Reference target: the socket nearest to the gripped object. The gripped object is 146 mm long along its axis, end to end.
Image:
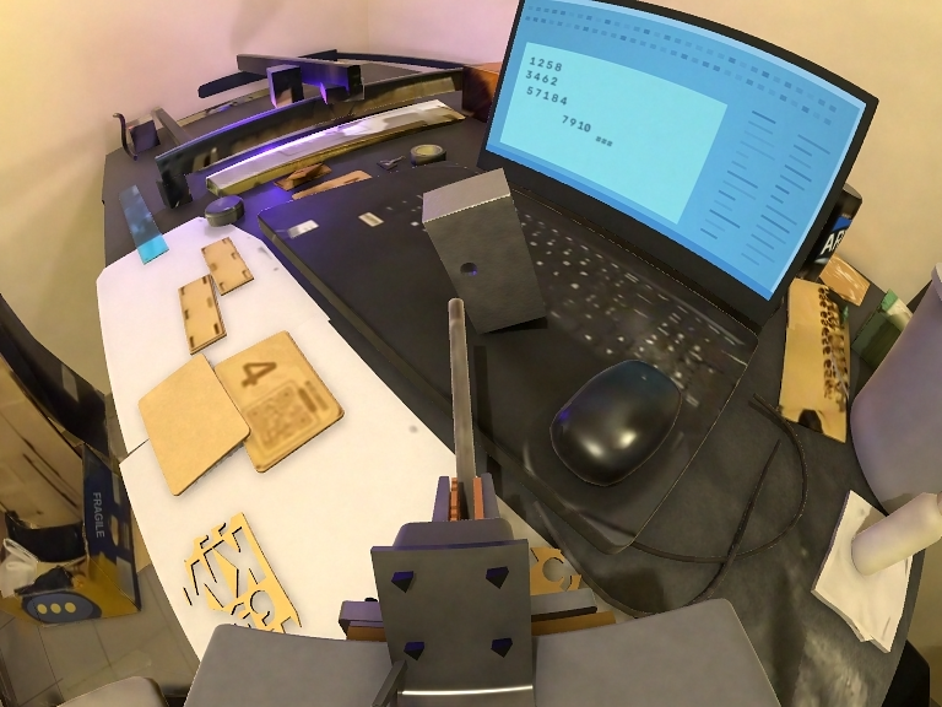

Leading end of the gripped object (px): (455, 302)
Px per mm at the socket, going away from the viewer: 1.3
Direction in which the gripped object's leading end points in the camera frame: [-0.06, -0.83, 0.55]
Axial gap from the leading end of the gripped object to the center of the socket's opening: 31.0 mm
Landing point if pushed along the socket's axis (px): (453, 267)

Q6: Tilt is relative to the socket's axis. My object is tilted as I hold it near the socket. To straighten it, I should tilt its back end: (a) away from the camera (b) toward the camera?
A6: b

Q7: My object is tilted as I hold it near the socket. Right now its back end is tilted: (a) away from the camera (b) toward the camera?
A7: a

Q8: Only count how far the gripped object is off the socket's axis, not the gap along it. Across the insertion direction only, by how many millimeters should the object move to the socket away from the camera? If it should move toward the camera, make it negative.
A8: +2.7 mm

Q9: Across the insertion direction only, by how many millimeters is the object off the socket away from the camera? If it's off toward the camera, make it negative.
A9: -2.7 mm

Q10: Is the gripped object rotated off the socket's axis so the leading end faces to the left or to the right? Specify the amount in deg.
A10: 1 deg right
